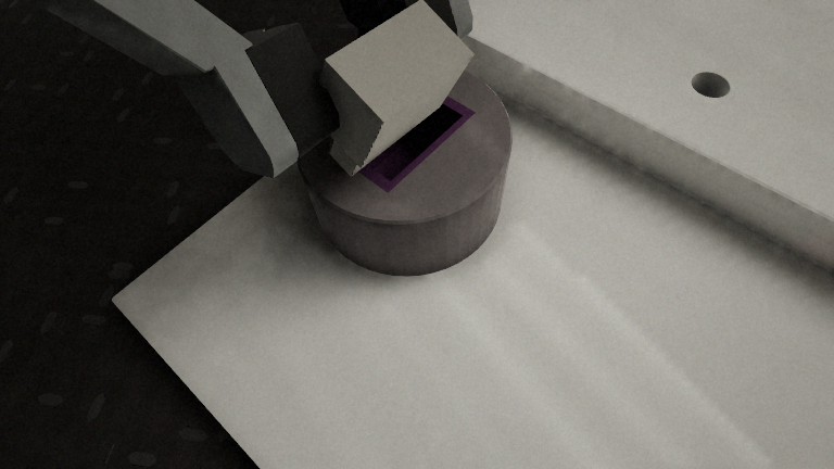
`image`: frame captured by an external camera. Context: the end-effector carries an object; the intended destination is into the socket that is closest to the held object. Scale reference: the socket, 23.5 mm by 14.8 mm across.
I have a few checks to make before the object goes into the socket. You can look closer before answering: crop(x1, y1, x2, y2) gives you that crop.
crop(180, 0, 540, 360)
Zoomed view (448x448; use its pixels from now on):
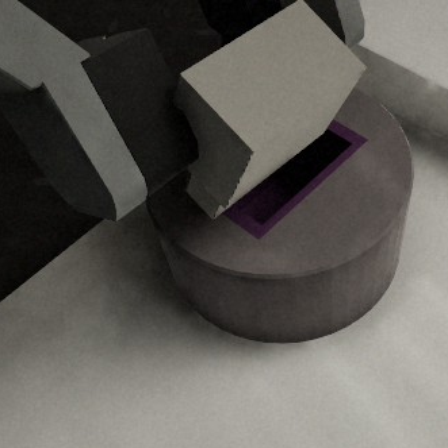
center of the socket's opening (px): [277, 162]
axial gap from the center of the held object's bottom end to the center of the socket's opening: 7.1 mm
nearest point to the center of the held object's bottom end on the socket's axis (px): [274, 132]
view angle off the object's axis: 31°
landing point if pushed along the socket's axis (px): [238, 200]
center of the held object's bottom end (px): [232, 171]
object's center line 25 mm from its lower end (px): [277, 74]

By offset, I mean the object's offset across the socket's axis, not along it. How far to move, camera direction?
7.4 mm away from the camera.

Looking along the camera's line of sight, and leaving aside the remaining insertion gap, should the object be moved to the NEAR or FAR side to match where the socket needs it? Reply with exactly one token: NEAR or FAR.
FAR

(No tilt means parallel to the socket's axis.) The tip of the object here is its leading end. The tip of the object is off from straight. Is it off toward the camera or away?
away
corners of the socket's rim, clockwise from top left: [199, 181], [290, 106], [352, 143], [262, 225]

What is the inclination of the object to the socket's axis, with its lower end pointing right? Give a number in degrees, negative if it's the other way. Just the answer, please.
-18
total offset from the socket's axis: 10.6 mm
